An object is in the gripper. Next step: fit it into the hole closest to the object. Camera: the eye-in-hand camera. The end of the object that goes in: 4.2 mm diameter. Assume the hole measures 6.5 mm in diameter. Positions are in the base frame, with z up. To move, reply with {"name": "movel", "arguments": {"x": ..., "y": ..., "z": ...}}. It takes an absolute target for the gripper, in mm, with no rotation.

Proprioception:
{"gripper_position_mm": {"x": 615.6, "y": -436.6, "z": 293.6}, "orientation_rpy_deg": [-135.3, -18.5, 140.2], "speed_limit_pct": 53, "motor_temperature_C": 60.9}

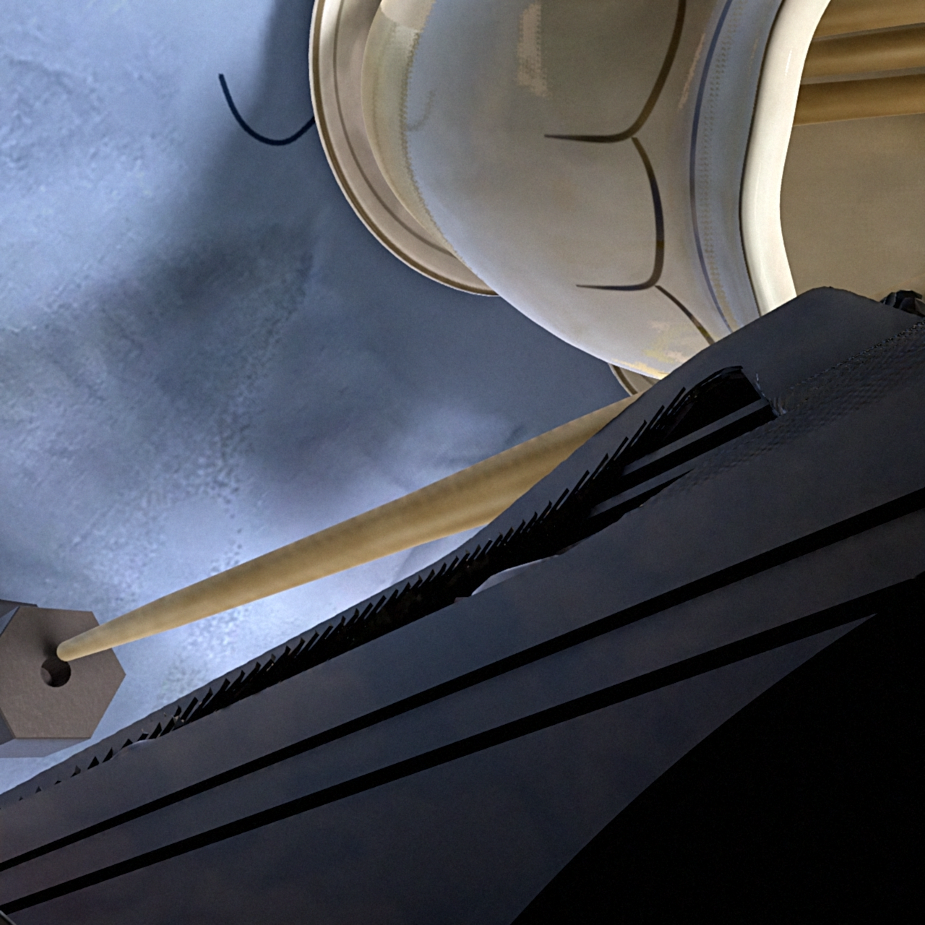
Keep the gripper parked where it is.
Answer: {"name": "movel", "arguments": {"x": 615.6, "y": -436.6, "z": 293.6}}
